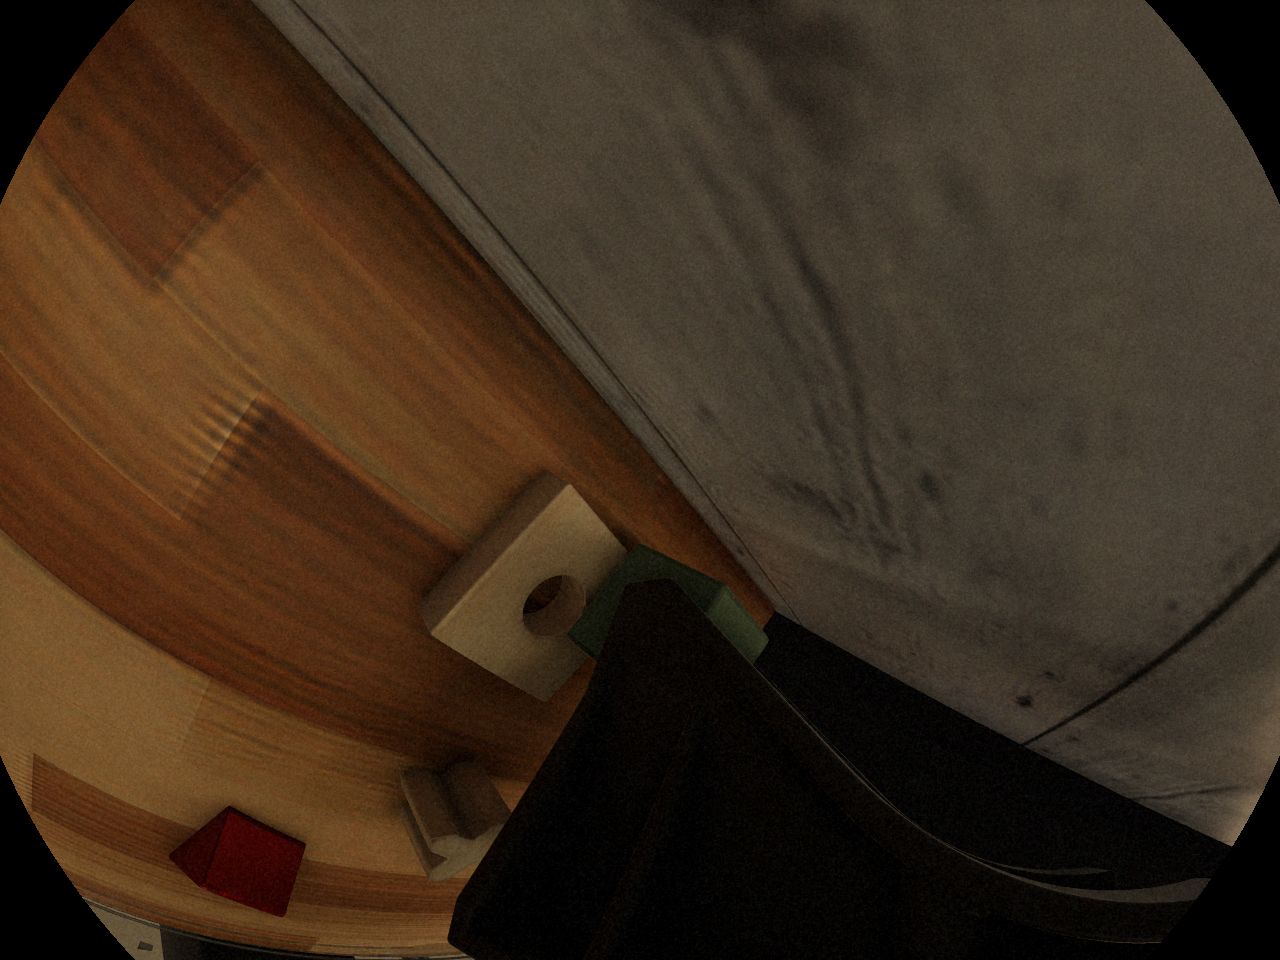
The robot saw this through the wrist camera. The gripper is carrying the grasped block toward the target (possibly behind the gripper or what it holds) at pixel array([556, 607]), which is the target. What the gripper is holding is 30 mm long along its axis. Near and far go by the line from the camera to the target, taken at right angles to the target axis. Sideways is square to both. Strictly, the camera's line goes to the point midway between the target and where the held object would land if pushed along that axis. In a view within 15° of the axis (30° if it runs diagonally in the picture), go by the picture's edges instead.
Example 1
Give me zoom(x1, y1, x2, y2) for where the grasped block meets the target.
zoom(300, 340, 810, 850)
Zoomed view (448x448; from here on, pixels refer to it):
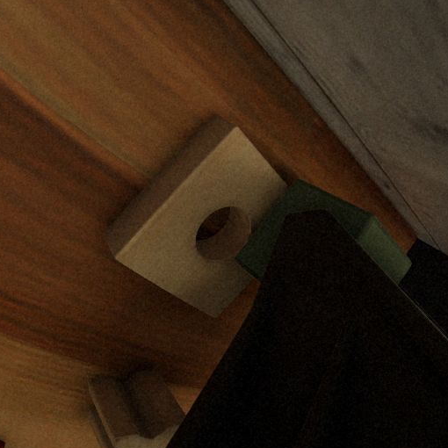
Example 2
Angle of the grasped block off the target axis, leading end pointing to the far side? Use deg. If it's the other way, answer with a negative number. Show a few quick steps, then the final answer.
If it were straight, the grasped block would be seen about 51° from end-on
It's seen about 47° from end-on
Its rear end leans 51 - 47 = 4° to the near side, so its leading end points to the far side
=> 4
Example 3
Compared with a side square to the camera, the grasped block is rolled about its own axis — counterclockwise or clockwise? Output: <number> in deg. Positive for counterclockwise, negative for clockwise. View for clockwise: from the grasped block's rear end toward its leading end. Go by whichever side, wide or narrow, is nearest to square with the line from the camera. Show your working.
Across its leading end, its midline runs from [262, 280] to [321, 202]
Square to the camera, that would run from [264, 281] to [319, 200]
So it's rolled about 5° clockwise
=> -5
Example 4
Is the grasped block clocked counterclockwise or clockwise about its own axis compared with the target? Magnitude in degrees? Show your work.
Across its leading end, its midline runs from [262, 280] to [321, 202]
Matched to the target, that would run from [261, 279] to [322, 203]
So it's rolled about 2° counterclockwise
=> counterclockwise, 2 deg
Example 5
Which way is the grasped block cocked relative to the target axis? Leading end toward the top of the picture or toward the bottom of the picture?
down
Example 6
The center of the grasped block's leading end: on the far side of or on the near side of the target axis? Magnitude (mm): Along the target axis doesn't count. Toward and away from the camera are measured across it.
far side, 19.5 mm
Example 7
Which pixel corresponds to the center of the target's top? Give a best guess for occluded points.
[225, 235]
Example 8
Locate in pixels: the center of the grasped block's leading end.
[292, 241]
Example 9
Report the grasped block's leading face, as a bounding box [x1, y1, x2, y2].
[230, 175, 343, 297]
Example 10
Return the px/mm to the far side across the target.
2.8
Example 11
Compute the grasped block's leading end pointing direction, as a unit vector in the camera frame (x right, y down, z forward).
[-0.61, -0.20, 0.76]
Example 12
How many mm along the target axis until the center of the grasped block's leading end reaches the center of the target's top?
2.4 mm
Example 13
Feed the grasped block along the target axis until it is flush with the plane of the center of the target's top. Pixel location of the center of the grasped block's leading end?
[287, 237]
